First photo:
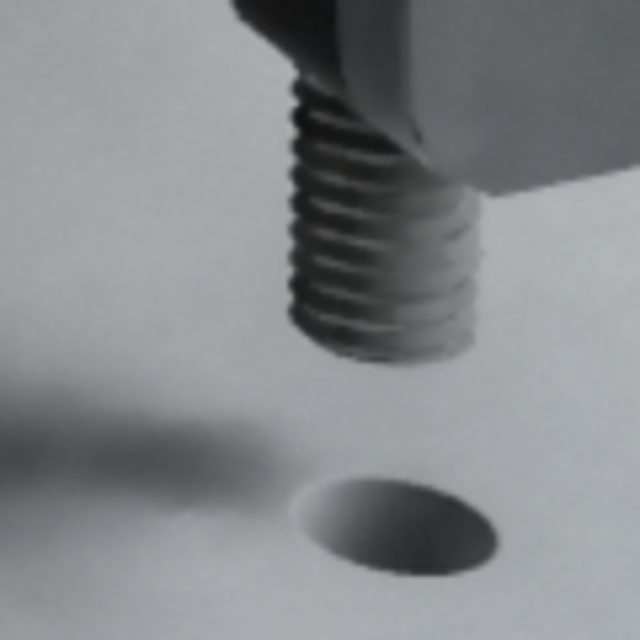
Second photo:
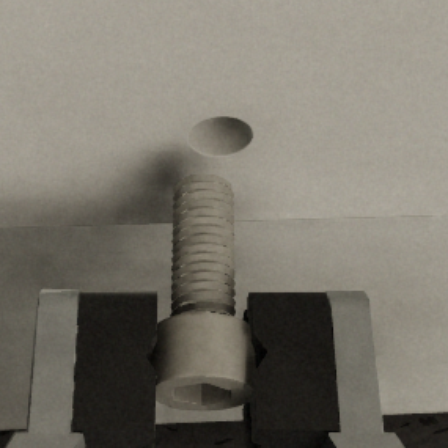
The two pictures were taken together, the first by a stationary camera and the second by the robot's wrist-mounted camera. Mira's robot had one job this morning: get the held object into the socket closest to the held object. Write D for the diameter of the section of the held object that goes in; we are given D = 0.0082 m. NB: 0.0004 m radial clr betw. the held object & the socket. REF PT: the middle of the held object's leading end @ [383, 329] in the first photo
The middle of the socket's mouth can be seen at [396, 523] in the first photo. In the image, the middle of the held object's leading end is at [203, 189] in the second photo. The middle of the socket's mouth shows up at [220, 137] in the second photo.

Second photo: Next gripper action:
Swing the held object's tail end 4 deg right and 5 deg closer to the camera, pivoting on its leading end. Shift the held object 2.9 mm right. Then guide it straight in.
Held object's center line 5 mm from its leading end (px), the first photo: [386, 225]
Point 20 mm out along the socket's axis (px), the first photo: [461, 117]
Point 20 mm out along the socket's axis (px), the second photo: [231, 261]
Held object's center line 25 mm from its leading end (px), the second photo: [202, 368]
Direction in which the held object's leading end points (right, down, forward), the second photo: [0.01, -0.81, 0.59]
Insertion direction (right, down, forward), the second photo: [-0.05, -0.75, 0.65]
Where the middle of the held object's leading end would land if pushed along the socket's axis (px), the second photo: [199, 139]
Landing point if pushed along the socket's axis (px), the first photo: [358, 493]
